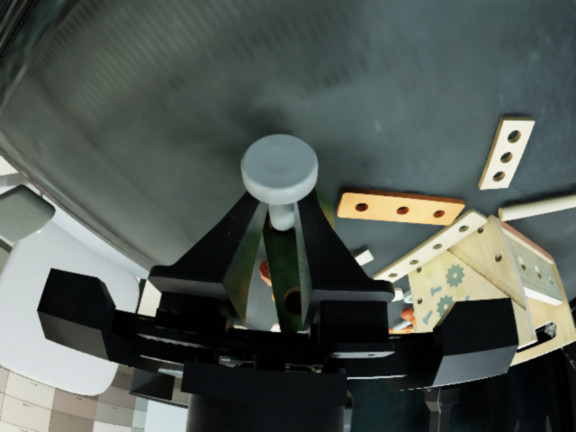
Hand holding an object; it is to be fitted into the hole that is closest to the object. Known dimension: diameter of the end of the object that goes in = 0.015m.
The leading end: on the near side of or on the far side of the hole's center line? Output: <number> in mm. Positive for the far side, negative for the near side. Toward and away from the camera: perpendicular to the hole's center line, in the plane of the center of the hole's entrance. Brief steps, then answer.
Leading end at (282, 220), hole at (282, 222)
Gap along the axis ≈ 2.6 mm
Pushed straight in, it lands at (282, 221)
Its miss has a component of 0.4 px to the far side
Scale that way ≈ 1.61 px/mm
Offset = 0.4 / 1.61 = 0.2 mm
So: 0.2
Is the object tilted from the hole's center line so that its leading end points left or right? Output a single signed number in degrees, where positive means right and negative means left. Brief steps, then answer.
Leading end at (282, 220)
50 mm back along its center line: (279, 165)
If it were straight, that would be at (280, 177)
The difference has a component of 0.0 px right
At about 2.35 px/mm, that's 0.0 / 2.35 = 0.0 mm
Its tail end leans asin(0.0 / 50) = 0° that way
So: 0
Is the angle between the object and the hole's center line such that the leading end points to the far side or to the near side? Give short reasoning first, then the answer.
If it were straight, the object would be seen about 21° from end-on
It's seen about 28° from end-on
Its tail end leans 28 - 21 = 7° to the far side, so its leading end points to the near side
So: near side
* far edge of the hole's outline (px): (281, 209)
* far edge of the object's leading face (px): (282, 209)
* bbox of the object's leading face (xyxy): [270, 209, 294, 230]
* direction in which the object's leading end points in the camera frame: [0.01, 0.48, 0.88]
